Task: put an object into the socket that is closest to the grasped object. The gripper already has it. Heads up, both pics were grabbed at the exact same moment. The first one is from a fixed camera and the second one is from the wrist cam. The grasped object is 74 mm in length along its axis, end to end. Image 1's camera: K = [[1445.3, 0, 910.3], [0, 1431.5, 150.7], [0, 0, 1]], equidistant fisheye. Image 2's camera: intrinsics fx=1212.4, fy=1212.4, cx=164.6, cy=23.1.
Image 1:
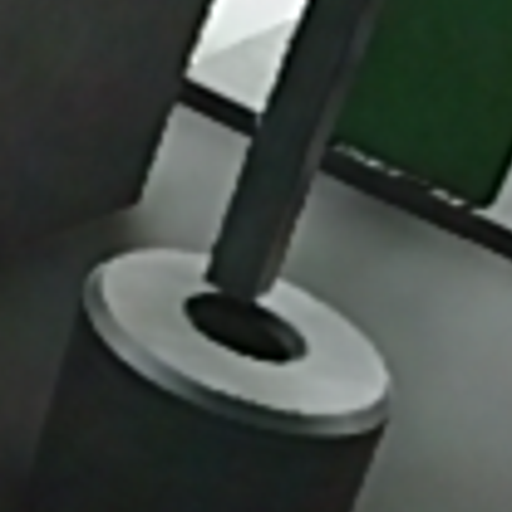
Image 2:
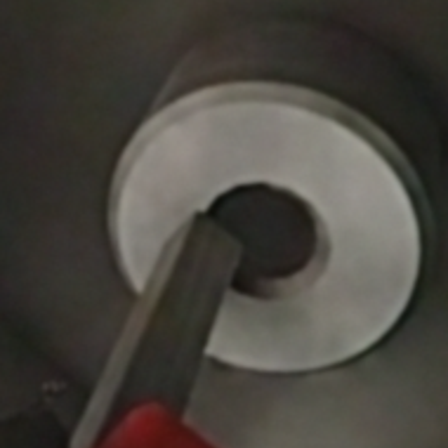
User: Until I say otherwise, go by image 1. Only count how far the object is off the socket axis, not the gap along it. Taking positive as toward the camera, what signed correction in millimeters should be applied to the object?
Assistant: +7.2 mm
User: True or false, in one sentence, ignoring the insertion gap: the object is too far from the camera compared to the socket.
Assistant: True, it is too far from the camera.
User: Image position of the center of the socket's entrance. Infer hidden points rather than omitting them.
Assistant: [246, 327]
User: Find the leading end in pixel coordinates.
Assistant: [236, 287]
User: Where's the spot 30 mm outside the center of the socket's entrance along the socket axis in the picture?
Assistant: [326, 121]
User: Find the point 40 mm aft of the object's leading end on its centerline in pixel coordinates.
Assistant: [339, 13]
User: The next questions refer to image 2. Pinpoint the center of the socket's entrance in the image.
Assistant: [264, 241]
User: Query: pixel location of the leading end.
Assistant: [203, 243]
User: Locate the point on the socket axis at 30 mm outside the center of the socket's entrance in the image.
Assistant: [222, 377]
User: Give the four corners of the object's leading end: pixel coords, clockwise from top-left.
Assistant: [198, 205], [245, 243], [209, 280], [162, 243]
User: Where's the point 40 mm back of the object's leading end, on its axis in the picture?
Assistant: [121, 443]
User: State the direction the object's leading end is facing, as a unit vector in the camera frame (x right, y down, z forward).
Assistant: [0.24, -0.35, 0.91]
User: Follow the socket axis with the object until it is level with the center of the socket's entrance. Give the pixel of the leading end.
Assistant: [206, 237]
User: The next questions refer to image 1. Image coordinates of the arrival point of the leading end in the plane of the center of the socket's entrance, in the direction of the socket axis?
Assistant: [232, 298]
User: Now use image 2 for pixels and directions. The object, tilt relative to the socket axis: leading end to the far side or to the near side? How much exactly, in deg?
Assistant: Near side, 1.3°
